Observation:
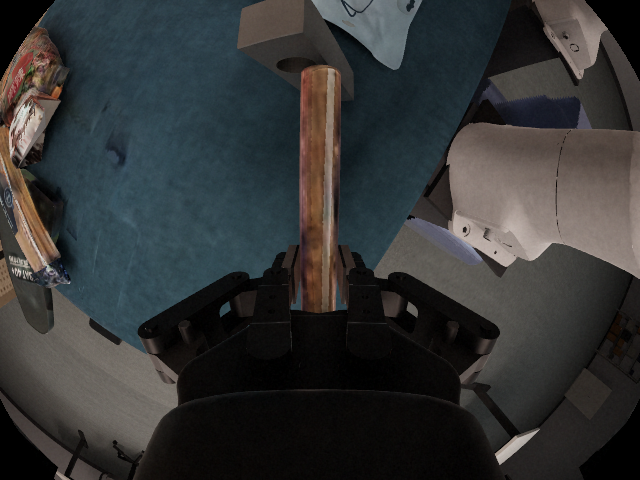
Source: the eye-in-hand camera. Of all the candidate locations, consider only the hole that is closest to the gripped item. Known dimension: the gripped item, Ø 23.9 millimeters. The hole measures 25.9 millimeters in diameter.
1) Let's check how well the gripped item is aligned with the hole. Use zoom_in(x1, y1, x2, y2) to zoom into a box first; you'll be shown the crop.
zoom_in(230, 0, 470, 240)
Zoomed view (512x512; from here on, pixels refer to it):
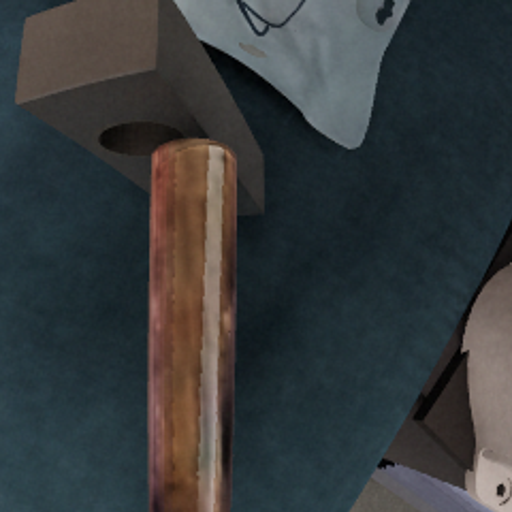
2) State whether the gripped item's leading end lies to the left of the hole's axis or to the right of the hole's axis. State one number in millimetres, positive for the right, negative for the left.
15.3
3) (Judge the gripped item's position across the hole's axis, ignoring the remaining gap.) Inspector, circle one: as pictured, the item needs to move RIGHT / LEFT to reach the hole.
Left
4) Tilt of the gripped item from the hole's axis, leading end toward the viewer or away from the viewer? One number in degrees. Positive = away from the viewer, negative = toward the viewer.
0
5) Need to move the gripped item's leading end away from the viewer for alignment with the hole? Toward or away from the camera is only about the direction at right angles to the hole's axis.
Yes
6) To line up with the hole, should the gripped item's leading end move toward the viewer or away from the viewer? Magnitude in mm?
Away, 9.5 mm
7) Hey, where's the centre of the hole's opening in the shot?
(141, 139)
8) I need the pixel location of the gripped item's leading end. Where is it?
(194, 152)
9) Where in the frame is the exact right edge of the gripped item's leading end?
(235, 154)
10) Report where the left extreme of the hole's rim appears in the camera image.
(98, 141)
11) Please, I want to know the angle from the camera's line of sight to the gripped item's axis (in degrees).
66°
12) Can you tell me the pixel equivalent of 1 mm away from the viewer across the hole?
1.3
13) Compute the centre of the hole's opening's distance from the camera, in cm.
17.3 cm
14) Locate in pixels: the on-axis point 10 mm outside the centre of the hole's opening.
(141, 168)
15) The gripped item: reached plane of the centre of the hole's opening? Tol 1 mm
No
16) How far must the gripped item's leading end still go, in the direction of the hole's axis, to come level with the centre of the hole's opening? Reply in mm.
8.4 mm
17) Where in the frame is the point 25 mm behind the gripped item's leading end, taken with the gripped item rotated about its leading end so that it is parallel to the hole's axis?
(193, 231)
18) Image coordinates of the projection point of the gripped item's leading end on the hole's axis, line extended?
(141, 163)
